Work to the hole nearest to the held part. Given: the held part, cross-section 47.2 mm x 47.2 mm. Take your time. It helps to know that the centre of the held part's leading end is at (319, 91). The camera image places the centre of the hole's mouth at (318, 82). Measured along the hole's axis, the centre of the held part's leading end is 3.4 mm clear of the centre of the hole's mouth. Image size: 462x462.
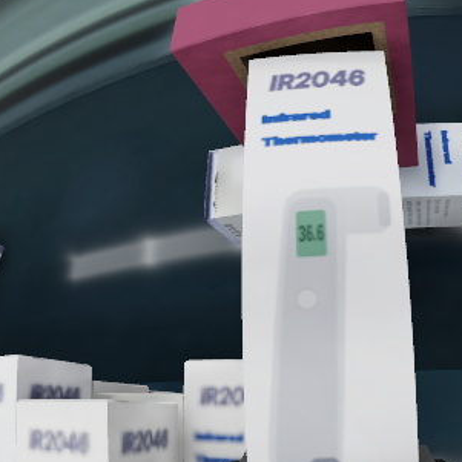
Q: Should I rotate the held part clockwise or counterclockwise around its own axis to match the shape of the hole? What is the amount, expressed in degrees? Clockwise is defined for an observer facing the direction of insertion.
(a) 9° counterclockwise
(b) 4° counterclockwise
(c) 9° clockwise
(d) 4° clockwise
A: a

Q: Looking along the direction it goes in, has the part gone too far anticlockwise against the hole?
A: No

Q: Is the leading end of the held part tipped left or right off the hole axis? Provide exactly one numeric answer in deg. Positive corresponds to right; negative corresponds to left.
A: 1

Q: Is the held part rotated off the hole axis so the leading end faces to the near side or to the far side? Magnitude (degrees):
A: 0°

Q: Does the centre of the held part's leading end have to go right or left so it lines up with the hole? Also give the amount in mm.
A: left, 0.2 mm

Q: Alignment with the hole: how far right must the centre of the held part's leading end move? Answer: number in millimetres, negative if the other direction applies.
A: -0.2

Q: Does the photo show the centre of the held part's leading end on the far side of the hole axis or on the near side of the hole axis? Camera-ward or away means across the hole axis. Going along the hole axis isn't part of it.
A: far side

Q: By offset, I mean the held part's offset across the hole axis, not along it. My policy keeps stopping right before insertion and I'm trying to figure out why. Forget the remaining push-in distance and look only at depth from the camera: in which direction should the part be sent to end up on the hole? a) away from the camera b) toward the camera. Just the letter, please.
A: b
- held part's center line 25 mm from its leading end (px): (321, 140)
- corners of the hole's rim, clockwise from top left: (239, 57), (371, 31), (385, 108), (278, 125)
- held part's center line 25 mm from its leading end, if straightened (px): (322, 140)
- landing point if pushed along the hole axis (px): (319, 85)
